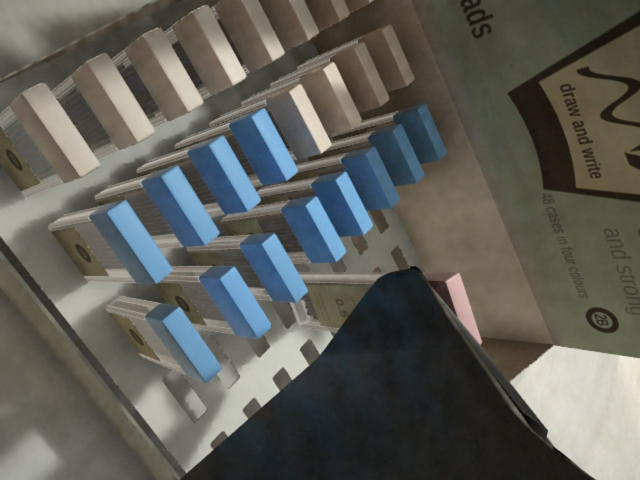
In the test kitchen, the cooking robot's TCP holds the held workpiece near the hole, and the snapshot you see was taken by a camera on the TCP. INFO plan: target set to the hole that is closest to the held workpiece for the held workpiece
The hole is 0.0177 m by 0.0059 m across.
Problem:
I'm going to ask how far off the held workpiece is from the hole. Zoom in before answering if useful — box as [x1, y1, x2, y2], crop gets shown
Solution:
[240, 190, 410, 360]
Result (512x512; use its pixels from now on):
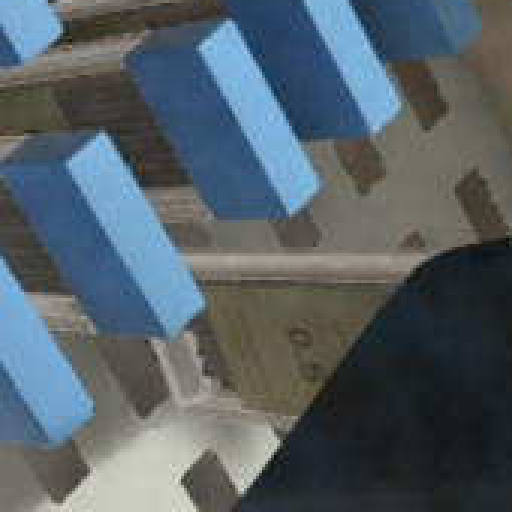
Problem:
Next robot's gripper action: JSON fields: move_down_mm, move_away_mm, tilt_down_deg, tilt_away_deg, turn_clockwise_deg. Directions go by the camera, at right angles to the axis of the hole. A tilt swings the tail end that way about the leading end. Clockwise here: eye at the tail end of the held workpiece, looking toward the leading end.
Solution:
{"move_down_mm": 1.7, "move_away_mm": -4.2, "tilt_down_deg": 0, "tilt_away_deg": 6, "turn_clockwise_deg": -13}
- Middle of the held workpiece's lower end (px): (166, 331)
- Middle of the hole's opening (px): (121, 342)
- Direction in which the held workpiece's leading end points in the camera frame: [-0.56, 0.05, 0.83]
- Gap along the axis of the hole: 0.26 cm
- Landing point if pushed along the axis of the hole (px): (152, 330)
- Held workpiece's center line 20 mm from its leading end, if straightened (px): (287, 339)
